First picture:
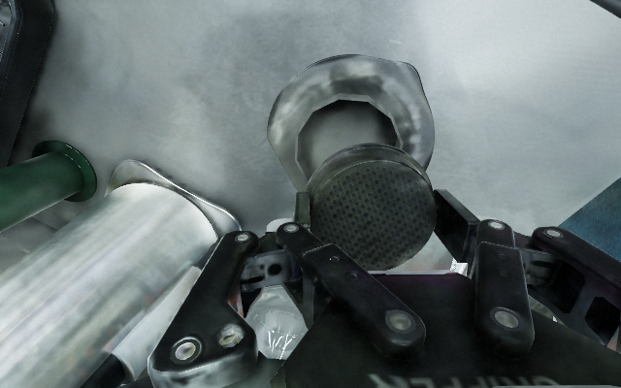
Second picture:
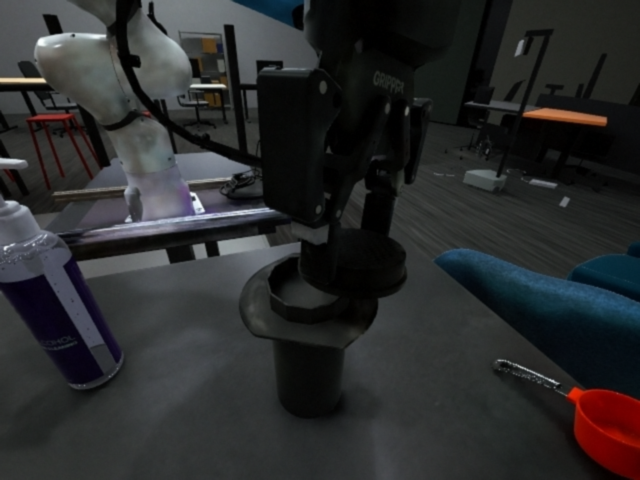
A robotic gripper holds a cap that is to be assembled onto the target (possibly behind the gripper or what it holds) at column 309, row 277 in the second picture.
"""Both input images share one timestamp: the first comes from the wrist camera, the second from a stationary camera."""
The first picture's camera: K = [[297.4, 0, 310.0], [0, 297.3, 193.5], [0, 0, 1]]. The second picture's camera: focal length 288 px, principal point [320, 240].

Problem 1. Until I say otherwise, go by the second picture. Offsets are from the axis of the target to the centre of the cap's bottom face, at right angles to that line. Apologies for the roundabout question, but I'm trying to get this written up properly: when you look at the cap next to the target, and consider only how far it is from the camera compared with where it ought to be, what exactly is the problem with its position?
It's too close to the camera

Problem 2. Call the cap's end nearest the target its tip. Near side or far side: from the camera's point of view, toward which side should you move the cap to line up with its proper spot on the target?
Far side

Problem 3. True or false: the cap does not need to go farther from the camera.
False

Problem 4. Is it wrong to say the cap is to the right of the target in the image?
No

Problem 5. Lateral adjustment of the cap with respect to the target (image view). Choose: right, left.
Left

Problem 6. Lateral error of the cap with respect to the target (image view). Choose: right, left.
Right

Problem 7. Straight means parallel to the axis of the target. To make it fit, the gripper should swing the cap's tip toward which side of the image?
Right

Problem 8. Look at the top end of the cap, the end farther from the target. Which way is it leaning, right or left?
Right

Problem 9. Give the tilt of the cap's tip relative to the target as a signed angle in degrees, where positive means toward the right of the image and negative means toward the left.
-3°

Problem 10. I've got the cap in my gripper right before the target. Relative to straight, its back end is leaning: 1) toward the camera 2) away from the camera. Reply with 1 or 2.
2
